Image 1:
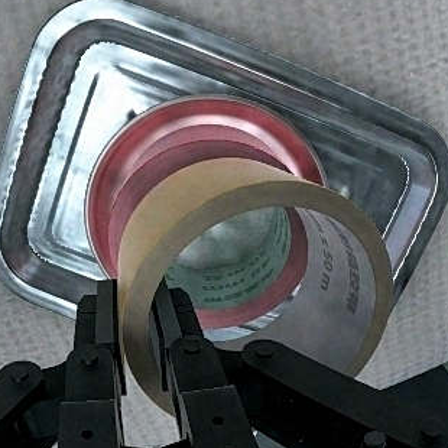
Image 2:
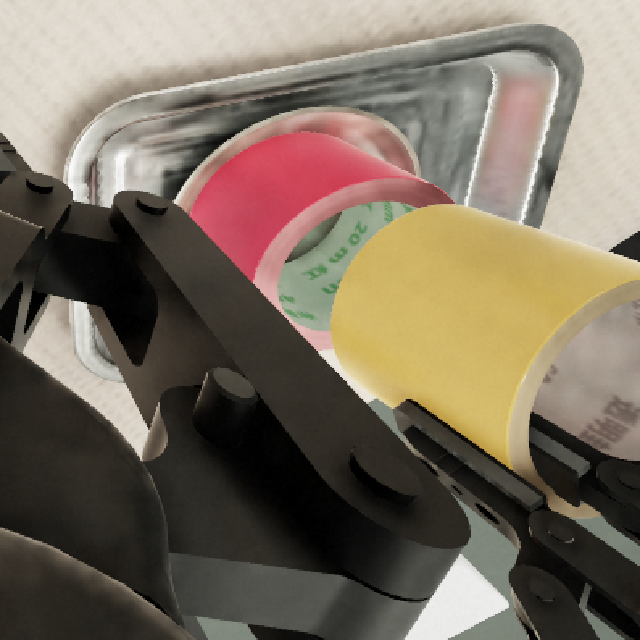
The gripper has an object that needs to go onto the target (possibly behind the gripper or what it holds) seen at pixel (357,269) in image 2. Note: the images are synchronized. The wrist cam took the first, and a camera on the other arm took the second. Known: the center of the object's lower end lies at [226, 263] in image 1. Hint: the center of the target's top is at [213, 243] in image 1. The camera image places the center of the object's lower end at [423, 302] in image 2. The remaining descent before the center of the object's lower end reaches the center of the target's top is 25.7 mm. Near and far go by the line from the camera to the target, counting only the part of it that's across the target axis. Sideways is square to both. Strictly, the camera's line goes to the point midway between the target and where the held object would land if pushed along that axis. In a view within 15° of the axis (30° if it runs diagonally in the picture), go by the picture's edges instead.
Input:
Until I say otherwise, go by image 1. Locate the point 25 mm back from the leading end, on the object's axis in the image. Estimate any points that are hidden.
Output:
[242, 286]
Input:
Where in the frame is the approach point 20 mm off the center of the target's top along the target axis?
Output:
[215, 261]
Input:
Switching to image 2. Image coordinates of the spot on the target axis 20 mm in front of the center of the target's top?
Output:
[401, 300]
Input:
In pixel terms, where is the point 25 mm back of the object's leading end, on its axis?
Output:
[500, 340]
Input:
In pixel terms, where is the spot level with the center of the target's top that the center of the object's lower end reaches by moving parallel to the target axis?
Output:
[365, 263]
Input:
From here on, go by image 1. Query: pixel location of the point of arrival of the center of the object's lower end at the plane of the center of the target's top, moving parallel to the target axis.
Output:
[221, 240]
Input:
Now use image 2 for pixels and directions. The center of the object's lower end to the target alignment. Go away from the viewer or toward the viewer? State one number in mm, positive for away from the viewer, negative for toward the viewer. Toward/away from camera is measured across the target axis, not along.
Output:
0
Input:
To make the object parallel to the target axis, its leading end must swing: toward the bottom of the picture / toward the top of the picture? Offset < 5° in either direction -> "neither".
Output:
up
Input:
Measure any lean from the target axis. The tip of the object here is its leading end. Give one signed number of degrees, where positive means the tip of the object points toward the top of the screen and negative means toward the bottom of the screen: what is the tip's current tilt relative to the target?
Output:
-11
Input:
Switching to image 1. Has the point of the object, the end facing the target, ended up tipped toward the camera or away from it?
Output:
Away from it
